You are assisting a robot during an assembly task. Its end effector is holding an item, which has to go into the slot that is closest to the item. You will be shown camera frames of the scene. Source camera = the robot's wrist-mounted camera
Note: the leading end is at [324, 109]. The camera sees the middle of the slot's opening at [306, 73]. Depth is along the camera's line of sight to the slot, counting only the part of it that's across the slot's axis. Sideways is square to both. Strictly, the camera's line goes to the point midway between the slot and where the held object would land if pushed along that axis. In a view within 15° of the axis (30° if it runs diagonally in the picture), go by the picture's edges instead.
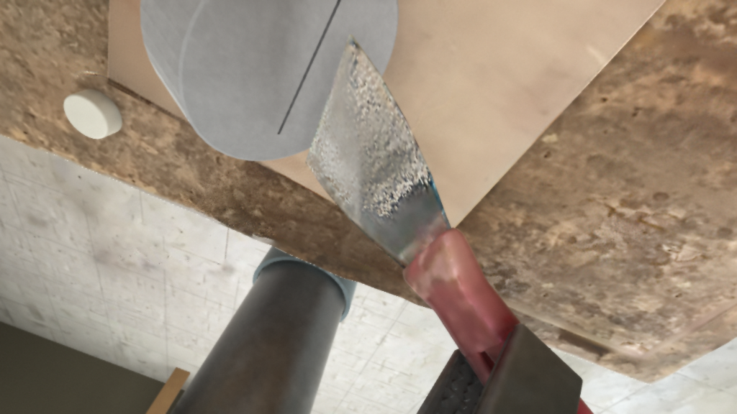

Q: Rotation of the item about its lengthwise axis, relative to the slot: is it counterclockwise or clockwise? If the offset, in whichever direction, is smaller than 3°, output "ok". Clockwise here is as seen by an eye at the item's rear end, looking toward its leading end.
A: Counterclockwise
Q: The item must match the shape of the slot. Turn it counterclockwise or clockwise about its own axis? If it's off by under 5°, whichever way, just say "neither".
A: Clockwise
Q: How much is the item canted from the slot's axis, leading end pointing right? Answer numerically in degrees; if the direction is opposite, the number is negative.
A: 4.8
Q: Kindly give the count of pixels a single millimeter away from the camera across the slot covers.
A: 1.4
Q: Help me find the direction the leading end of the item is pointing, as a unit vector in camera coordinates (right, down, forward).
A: [-0.54, -0.78, 0.32]
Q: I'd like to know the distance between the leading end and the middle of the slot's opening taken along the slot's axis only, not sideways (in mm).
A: 25.0 mm
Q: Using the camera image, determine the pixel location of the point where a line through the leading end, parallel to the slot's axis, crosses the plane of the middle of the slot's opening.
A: [297, 80]
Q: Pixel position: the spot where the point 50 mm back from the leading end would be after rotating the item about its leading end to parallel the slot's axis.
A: [385, 179]
